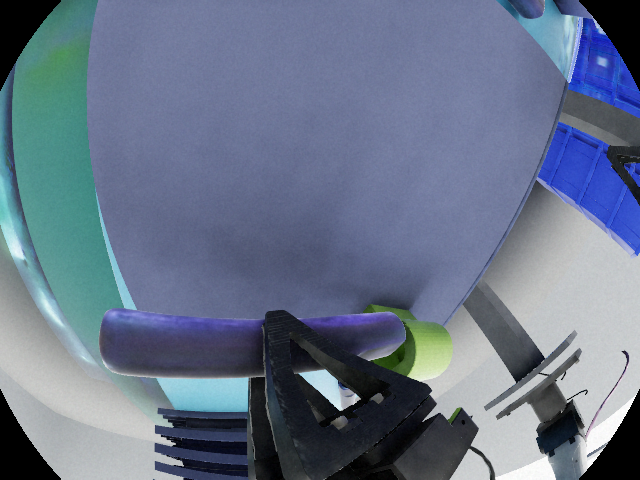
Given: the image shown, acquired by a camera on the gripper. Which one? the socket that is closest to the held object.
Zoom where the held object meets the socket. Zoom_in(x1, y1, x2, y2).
zoom_in(230, 210, 470, 450)
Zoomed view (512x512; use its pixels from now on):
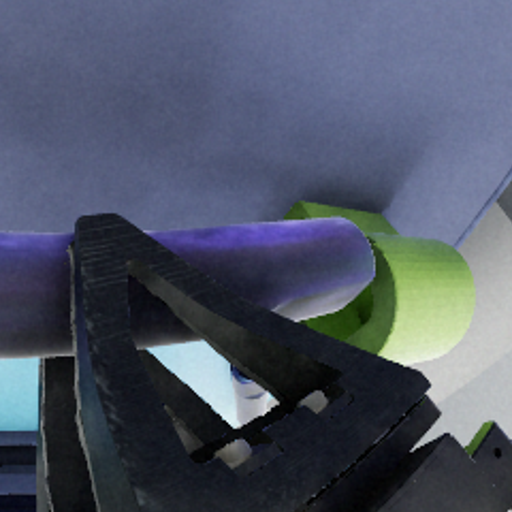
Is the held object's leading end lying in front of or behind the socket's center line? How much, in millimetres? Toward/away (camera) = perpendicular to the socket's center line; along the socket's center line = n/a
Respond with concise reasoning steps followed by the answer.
Leading end at (339, 263), socket at (335, 302)
Gap along the axis ≈ 5.2 mm
Pushed straight in, it lands at (348, 264)
Its miss has a component of 10.7 px toward the viewer
Scale that way ≈ 2.06 px/mm
Offset = 10.7 / 2.06 = 5.2 mm
=> 5.2 mm in front
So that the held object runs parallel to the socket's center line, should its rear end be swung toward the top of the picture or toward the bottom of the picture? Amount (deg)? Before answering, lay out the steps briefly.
Leading end at (339, 263)
50 mm back along its center line: (223, 281)
If it were straight, that would be at (224, 254)
The difference has a component of 27.9 px toward the bottom of the picture
At about 3.34 px/mm, that's 27.9 / 3.34 = 8.4 mm
Its rear end leans asin(8.4 / 50) = 10° that way, so its leading end points toward the top of the picture
=> 10° up
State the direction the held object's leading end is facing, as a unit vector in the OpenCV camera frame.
[0.85, 0.13, 0.51]
